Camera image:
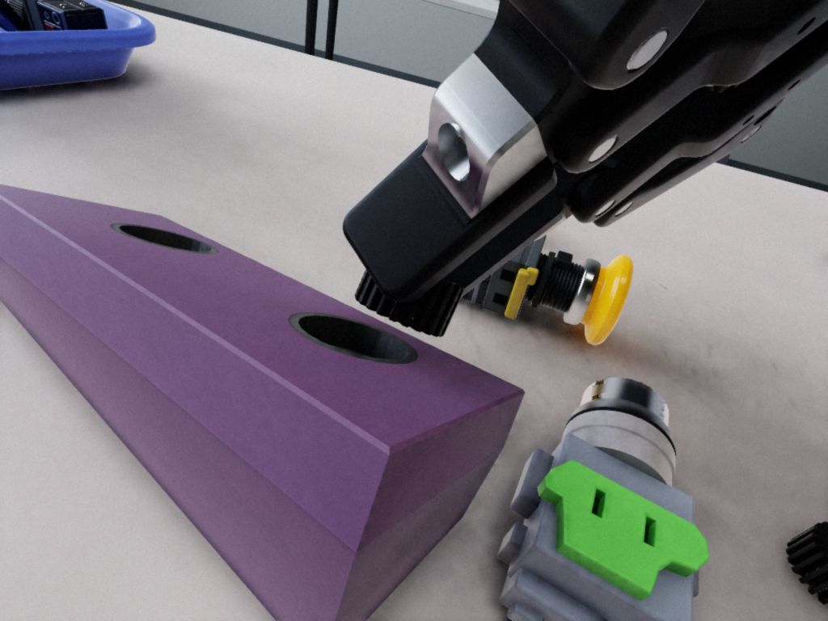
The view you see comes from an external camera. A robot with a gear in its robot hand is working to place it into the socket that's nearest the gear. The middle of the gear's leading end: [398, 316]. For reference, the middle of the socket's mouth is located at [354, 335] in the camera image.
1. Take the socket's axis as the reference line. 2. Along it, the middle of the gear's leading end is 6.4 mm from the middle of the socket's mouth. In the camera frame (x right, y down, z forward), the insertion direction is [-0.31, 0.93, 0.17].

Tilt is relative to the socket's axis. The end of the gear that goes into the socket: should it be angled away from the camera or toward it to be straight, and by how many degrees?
Away from the camera, 4°
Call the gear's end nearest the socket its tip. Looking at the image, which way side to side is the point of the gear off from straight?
Left
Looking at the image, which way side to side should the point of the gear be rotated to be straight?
Right
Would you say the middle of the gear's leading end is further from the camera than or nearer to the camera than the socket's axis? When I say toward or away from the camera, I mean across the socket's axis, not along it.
Further
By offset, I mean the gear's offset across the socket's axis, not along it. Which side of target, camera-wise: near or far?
Far.
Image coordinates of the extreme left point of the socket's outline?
[300, 318]
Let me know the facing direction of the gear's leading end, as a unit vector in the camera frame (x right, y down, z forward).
[-0.40, 0.91, 0.10]
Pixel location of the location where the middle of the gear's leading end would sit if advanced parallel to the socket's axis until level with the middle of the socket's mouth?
[390, 343]
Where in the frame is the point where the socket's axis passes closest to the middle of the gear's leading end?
[363, 308]
